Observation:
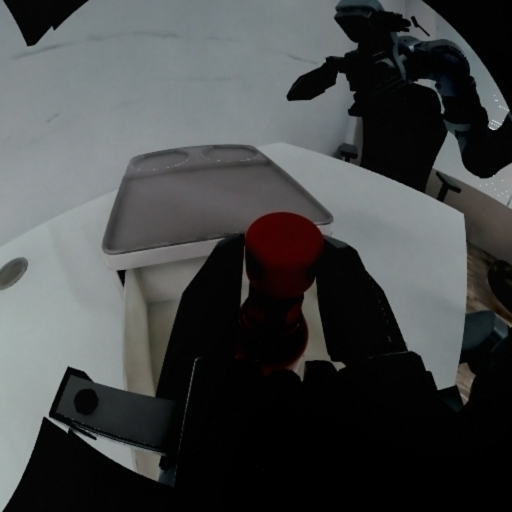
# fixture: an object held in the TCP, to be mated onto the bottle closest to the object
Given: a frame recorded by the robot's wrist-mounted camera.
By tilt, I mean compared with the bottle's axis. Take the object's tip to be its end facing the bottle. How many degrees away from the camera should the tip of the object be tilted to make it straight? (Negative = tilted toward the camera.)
-11°

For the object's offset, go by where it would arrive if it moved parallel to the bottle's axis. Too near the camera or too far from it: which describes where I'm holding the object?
Too far from it.
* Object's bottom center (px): (281, 268)
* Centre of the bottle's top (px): (276, 287)
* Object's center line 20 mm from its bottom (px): (285, 235)
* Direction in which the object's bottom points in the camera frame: [-0.01, 0.65, 0.76]
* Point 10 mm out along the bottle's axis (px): (279, 270)
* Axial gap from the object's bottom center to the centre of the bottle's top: 5.7 mm
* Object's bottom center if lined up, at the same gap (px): (278, 277)
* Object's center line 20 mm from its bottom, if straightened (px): (287, 229)
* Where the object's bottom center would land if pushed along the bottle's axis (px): (279, 277)
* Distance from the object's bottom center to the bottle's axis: 6.1 mm
